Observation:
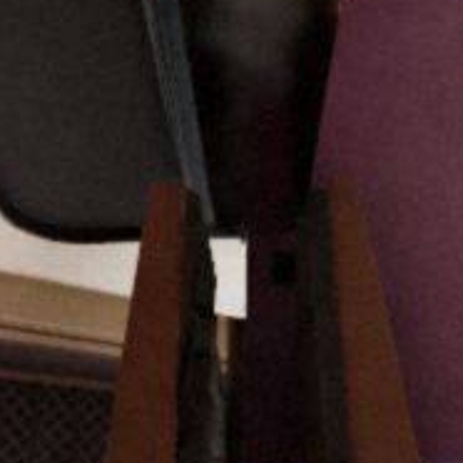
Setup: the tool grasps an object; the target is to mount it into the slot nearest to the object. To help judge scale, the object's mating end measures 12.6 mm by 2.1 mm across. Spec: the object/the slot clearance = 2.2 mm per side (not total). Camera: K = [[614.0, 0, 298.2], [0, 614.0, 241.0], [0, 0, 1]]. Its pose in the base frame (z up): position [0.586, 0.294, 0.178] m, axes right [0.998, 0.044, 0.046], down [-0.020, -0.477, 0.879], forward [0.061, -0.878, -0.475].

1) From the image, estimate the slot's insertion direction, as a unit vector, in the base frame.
[0.00, -1.00, 0.00]
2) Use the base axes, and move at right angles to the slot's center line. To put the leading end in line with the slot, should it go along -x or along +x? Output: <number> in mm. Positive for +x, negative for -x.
10.7
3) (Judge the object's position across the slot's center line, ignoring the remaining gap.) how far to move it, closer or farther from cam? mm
farther, 1.0 mm
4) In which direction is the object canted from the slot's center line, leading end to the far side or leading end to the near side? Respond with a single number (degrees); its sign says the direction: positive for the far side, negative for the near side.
12
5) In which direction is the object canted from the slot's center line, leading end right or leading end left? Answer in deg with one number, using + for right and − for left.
-2
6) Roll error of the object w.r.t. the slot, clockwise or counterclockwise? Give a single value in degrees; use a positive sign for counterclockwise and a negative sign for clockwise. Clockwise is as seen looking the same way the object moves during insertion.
2
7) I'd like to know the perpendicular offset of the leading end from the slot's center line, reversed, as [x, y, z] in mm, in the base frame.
[10.7, 0.0, 0.1]
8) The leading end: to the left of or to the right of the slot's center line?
Left
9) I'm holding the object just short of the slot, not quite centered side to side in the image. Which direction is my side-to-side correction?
Rightward.
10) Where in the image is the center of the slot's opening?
x=321, y=268
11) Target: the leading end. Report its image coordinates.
x=259, y=230
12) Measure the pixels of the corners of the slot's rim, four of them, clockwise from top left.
x=272, y=251, x=367, y=251, x=370, y=285, x=272, y=285
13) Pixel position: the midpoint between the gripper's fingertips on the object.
x=256, y=232
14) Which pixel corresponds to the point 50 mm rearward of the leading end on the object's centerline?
x=259, y=37
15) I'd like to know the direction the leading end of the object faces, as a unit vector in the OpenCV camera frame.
[-0.06, 0.28, 0.96]
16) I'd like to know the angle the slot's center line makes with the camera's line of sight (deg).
26°
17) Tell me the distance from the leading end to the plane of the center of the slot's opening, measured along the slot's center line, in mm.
13.9 mm
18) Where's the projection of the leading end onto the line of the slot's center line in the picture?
x=327, y=229
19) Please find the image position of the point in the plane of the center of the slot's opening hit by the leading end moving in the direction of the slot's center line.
x=260, y=269
